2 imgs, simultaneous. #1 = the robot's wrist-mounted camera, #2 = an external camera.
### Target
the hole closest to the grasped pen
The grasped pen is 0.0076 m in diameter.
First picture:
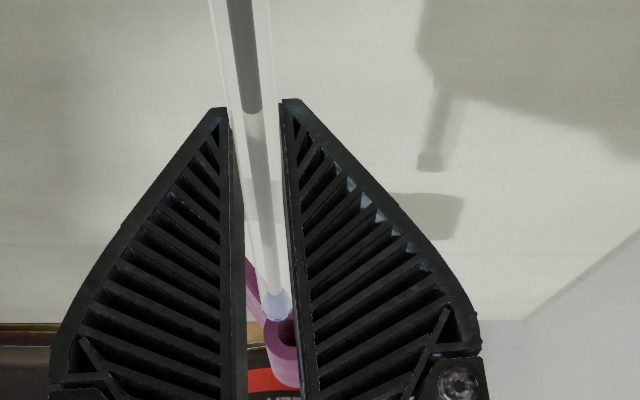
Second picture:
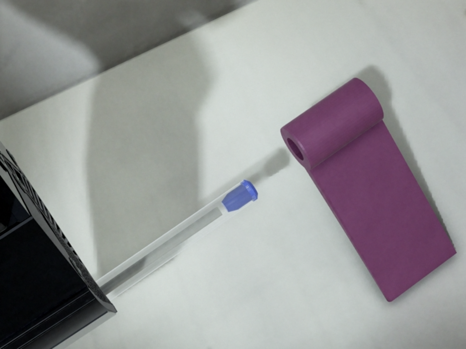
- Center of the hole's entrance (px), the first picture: [293, 330]
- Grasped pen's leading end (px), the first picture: [277, 308]
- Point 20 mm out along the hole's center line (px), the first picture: [289, 305]
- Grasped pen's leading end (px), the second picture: [253, 187]
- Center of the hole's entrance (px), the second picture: [295, 149]
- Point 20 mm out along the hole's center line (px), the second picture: [244, 184]
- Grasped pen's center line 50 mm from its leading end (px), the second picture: [121, 278]
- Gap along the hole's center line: 18.7 mm
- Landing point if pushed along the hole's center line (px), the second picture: [300, 154]
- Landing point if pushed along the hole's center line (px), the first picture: [281, 331]
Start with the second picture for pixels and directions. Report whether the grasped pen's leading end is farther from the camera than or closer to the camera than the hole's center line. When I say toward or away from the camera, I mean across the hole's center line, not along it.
Closer
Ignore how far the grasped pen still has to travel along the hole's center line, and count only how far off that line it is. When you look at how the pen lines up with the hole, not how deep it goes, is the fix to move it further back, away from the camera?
Yes
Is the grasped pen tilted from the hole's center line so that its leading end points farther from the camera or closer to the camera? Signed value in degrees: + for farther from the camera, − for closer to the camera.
-1
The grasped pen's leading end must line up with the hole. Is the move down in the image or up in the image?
Up
